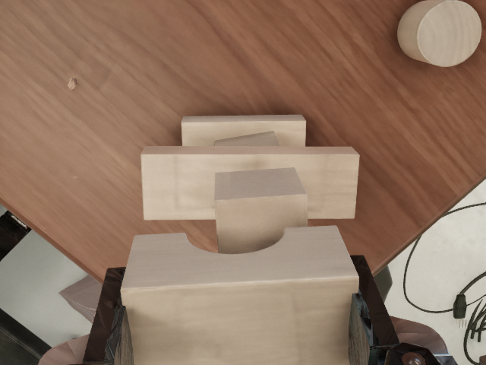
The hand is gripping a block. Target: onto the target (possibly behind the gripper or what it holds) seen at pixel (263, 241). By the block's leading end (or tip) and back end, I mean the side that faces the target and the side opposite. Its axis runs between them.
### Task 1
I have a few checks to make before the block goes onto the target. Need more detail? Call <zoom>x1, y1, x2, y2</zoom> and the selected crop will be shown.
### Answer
<zoom>100, 65, 400, 365</zoom>
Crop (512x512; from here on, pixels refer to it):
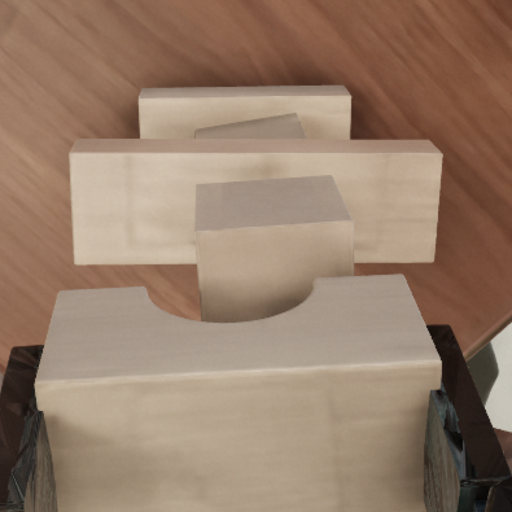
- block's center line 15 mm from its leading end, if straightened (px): (237, 392)
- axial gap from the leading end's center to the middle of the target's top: 6 mm
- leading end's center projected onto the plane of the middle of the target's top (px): (233, 336)

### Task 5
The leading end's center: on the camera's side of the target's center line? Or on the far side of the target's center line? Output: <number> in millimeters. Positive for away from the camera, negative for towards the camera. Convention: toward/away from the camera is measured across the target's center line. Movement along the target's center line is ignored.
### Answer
6

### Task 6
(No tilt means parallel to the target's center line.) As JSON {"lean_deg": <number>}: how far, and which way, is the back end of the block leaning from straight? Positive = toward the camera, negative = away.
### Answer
{"lean_deg": -6}

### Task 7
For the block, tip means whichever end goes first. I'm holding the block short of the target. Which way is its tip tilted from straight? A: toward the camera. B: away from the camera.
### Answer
A
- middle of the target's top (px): (278, 301)

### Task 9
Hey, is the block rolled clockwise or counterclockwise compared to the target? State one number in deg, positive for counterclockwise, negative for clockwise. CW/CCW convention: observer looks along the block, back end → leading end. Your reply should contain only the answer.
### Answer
-2

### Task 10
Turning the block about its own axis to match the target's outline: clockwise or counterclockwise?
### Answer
counterclockwise
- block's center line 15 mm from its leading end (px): (238, 400)
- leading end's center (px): (234, 350)
